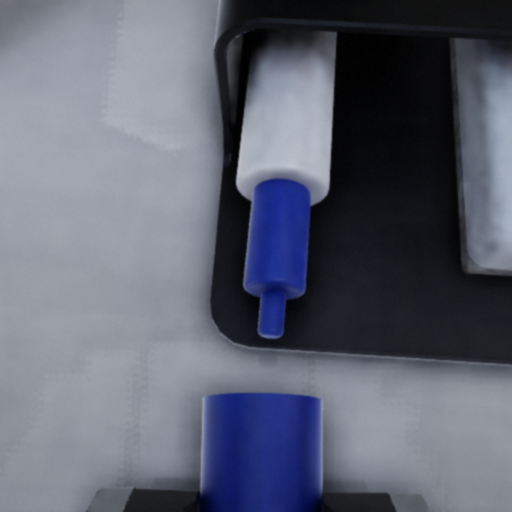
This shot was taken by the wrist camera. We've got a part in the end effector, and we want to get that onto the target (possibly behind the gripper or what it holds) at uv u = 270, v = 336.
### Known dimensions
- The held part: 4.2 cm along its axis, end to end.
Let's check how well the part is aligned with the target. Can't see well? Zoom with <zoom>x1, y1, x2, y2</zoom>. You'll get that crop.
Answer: <zoom>130, 252, 390, 512</zoom>
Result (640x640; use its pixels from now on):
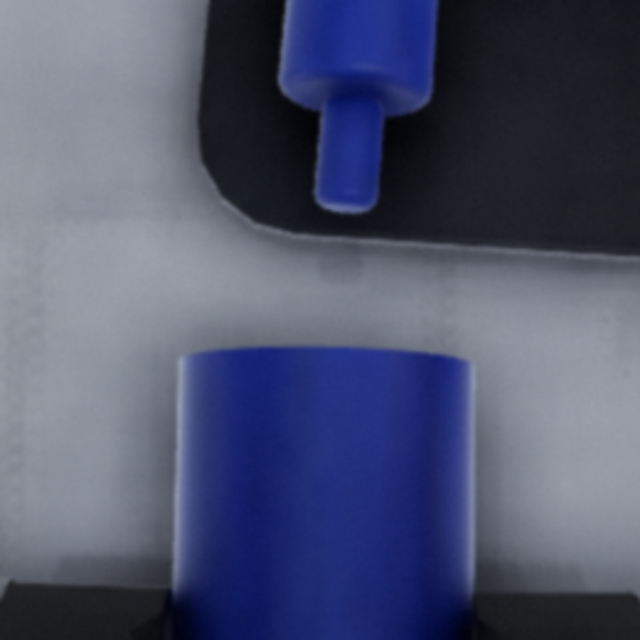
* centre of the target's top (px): (345, 208)
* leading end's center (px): (326, 364)
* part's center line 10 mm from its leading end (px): (324, 529)
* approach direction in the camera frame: [0.07, -0.94, 0.34]
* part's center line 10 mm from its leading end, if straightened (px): (315, 529)
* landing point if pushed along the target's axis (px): (337, 198)
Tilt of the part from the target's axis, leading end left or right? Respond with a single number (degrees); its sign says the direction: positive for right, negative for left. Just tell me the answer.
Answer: -3
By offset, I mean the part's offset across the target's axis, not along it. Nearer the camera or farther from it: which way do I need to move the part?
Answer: Farther from it.
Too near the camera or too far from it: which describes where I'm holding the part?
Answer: Too near the camera.
